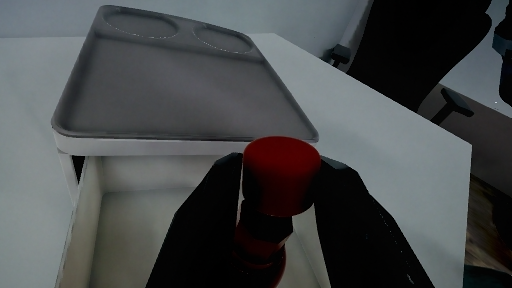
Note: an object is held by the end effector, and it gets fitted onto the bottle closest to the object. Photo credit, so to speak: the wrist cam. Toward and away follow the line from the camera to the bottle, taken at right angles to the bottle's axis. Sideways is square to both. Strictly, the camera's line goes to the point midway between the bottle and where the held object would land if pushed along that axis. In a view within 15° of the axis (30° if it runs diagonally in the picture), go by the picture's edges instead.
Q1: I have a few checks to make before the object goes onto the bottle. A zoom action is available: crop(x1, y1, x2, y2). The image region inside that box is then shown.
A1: crop(200, 110, 370, 280)
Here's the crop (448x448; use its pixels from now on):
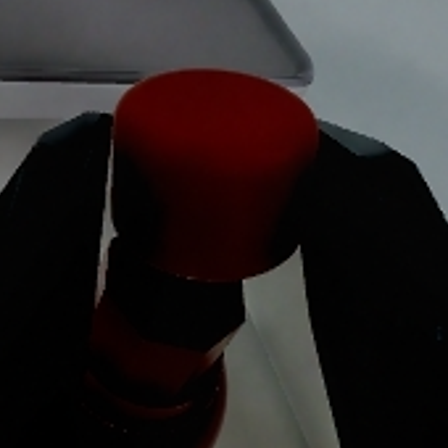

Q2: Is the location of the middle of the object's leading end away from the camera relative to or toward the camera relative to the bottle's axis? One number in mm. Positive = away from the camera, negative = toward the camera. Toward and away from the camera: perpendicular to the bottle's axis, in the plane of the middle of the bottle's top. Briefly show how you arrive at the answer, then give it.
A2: Lower end at (205, 216), bottle at (177, 278)
Gap along the axis ≈ 9.7 mm
Pushed straight on, it lands at (186, 251)
Its miss has a component of 27.6 px away from the camera
Scale that way ≈ 4.71 px/mm
Offset = 27.6 / 4.71 = 5.9 mm
=> 5.9

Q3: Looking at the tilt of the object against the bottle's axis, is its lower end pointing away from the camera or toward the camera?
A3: toward

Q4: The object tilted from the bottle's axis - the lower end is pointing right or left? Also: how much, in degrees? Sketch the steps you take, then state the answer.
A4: Lower end at (205, 216)
20 mm back along its center line: (216, 105)
If it were straight, that would be at (254, 129)
The difference has a component of 45.0 px left
At about 6.97 px/mm, that's 45.0 / 6.97 = 6.5 mm
Its top leans asin(6.5 / 20) = 19° that way, so its lower end points right
=> right, 19°
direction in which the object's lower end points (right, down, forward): [-0.04, 0.90, 0.43]
